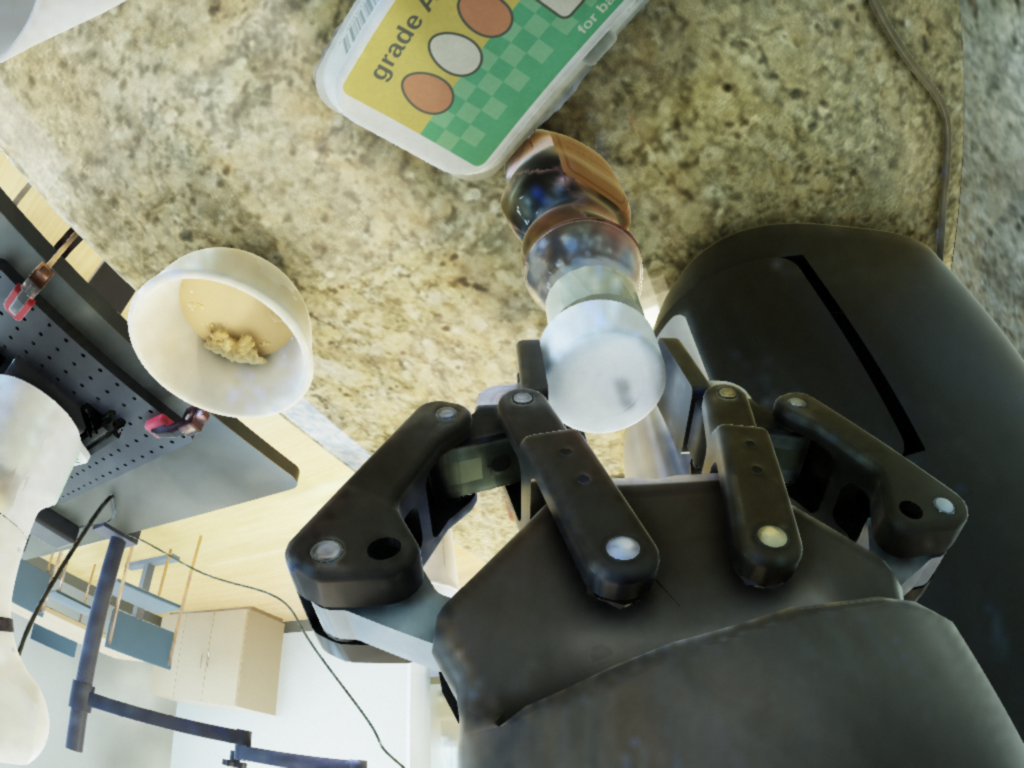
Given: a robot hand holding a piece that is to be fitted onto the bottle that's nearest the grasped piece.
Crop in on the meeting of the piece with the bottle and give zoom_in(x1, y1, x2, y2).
zoom_in(480, 230, 700, 450)
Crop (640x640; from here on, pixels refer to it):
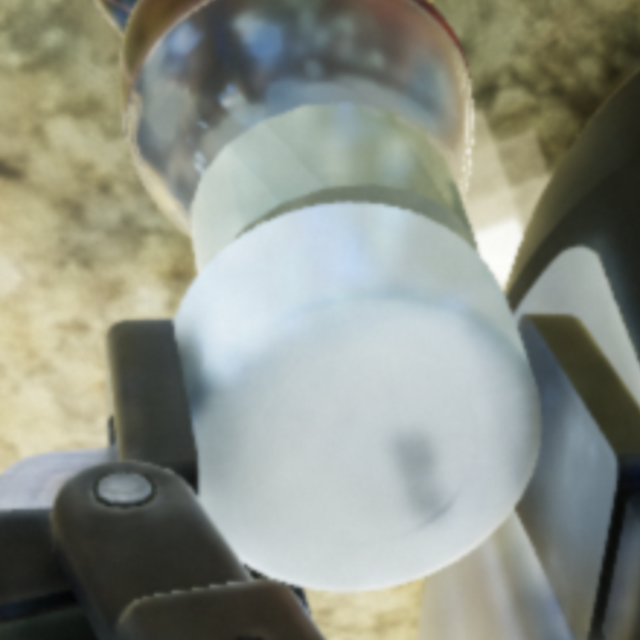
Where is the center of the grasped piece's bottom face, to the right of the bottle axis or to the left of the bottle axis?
Left
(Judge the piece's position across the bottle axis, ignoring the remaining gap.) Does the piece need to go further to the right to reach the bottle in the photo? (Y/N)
Y
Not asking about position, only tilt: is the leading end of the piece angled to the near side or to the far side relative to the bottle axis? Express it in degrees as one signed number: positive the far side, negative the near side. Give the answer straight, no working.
15
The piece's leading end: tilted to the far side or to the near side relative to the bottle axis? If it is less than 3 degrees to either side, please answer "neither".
Far side
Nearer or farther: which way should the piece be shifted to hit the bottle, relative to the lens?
Farther
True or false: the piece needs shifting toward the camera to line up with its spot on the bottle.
False
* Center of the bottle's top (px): [344, 296]
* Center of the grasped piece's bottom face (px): [341, 361]
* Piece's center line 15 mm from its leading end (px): [359, 432]
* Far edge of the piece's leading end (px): [374, 499]
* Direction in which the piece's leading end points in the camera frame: [0.01, -0.55, 0.83]
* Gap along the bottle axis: 13.7 mm
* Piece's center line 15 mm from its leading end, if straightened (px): [363, 459]
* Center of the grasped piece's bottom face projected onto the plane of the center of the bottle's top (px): [323, 282]
